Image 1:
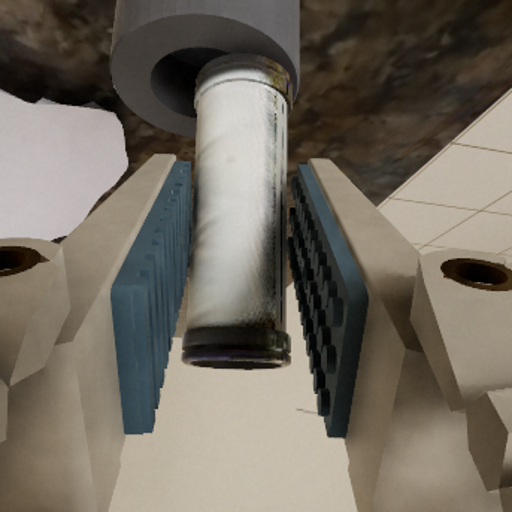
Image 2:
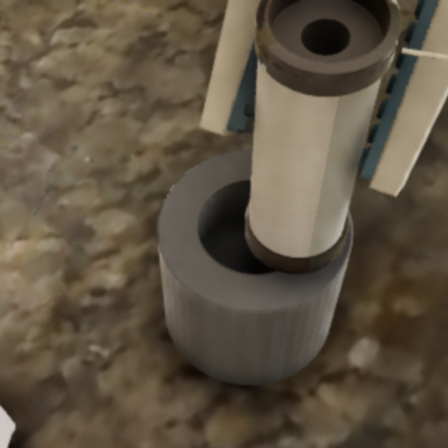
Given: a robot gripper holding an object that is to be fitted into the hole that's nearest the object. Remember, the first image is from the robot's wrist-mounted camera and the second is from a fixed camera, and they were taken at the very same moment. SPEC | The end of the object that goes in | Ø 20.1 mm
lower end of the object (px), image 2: (295, 232)

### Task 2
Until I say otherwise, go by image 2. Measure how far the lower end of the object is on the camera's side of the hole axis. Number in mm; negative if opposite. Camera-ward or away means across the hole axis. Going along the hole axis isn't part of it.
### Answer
1
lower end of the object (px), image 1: (243, 85)
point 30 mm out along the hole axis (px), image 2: (262, 129)
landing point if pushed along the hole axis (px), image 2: (294, 233)
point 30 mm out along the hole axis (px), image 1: (197, 217)
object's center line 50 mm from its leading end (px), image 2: (323, 59)
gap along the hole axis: 0 mm
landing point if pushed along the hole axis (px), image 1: (243, 83)
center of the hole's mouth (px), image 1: (205, 87)
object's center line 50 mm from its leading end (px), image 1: (238, 319)
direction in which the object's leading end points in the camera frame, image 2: [0.07, 0.46, 0.88]

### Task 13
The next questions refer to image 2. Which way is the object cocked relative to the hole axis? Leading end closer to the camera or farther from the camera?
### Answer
farther

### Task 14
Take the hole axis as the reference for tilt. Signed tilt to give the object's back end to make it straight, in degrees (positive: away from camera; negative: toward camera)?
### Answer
+2°
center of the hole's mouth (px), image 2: (254, 225)
